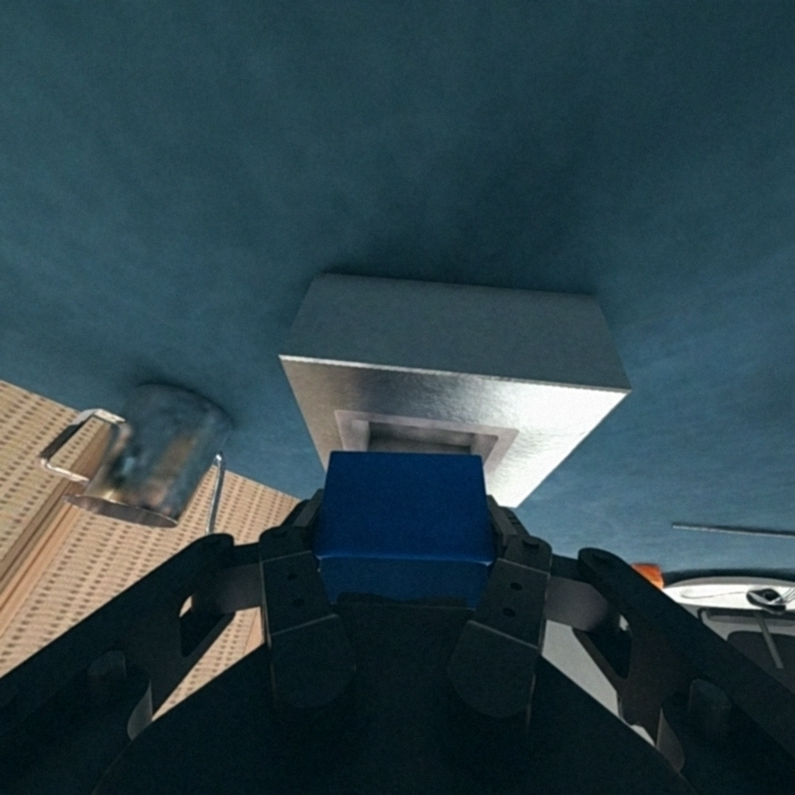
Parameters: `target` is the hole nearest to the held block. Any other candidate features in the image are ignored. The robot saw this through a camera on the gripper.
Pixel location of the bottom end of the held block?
[404, 481]

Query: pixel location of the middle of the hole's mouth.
[419, 459]

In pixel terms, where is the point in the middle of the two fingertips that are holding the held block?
[403, 513]

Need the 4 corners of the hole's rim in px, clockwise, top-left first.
[350, 419], [500, 435], [470, 490], [361, 477]

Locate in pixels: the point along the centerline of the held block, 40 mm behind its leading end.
[402, 573]

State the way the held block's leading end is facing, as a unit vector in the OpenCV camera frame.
[0.03, -0.81, 0.58]

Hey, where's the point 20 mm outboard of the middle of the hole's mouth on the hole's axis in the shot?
[415, 498]

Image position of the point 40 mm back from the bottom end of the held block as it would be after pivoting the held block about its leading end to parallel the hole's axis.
[394, 572]

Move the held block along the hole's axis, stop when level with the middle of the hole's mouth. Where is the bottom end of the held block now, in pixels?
[406, 459]

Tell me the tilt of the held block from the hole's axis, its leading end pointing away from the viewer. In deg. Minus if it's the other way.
-1

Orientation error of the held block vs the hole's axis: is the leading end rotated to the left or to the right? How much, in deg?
Left, 5°

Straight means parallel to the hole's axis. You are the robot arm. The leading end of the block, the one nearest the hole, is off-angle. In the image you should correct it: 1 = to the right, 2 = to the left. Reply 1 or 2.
1
